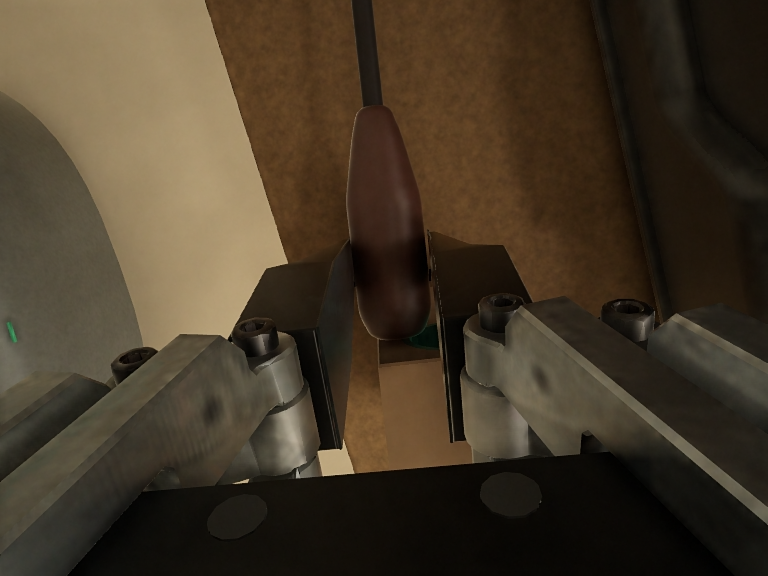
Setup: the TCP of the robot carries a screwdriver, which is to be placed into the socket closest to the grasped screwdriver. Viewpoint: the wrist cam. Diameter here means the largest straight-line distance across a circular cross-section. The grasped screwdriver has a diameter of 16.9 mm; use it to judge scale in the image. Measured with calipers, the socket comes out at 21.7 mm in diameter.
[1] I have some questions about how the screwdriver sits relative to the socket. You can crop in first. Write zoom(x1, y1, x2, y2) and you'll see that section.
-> zoom(190, 120, 550, 480)
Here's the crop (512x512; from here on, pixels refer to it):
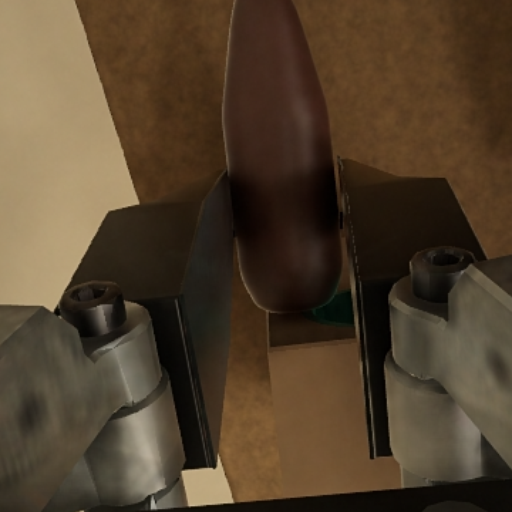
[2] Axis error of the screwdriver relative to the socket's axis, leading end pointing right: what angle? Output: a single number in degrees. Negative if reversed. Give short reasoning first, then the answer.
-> Leading end at (295, 307)
30 mm back along its center line: (276, 123)
If it were straight, that would be at (276, 123)
The difference has a component of 0.9 px left
At about 6.31 px/mm, that's 0.9 / 6.31 = 0.1 mm
Its back end leans asin(0.1 / 30) = 0° that way
Answer: 0
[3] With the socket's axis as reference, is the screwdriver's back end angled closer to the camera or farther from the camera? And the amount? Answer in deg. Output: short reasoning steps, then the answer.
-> If it were straight, the screwdriver would be seen about 75° from end-on
It's seen about 78° from end-on
Its back end leans 78 - 75 = 3° farther from the camera, so its leading end points closer to the camera
Answer: Farther, 3°
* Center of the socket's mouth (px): (379, 304)
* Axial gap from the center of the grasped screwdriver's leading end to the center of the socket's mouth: 0.5 mm
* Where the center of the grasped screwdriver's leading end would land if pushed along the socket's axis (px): (296, 309)
